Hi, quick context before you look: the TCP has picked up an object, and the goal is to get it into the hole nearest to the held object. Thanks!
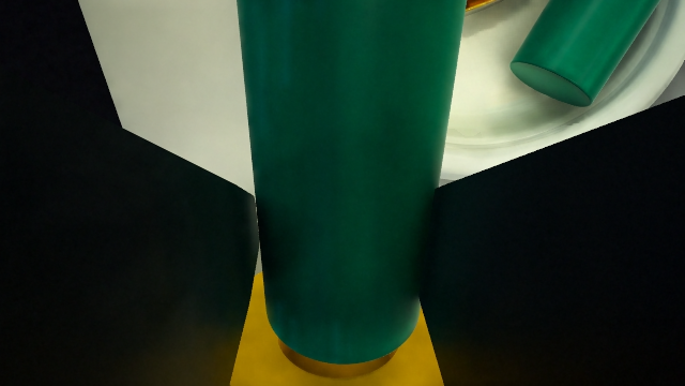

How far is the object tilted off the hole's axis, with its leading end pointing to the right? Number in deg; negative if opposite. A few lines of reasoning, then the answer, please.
Leading end at (342, 301)
50 mm back along its center line: (350, 32)
If it were straight, that would be at (350, 27)
The difference has a component of 0.3 px to the left
At about 7.15 px/mm, that's 0.3 / 7.15 = 0.0 mm
Its tail end leans asin(0.0 / 50) = 0° that way
Answer: 0

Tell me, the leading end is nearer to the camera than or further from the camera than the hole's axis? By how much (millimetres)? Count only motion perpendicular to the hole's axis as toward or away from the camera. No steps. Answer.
Nearer, 20.9 mm

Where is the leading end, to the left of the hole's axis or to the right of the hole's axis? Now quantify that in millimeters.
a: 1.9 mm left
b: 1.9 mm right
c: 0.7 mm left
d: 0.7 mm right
d

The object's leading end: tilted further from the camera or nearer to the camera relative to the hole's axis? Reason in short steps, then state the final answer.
If it were straight, the object would be seen about 50° from end-on
It's seen about 45° from end-on
Its tail end leans 50 - 45 = 5° nearer to the camera, so its leading end points further from the camera
Answer: Further

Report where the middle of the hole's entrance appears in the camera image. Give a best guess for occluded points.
(339, 328)

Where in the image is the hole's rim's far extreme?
(340, 288)

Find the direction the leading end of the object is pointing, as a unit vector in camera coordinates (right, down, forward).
[-0.02, 0.85, 0.52]

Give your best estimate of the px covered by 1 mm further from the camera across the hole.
2.7
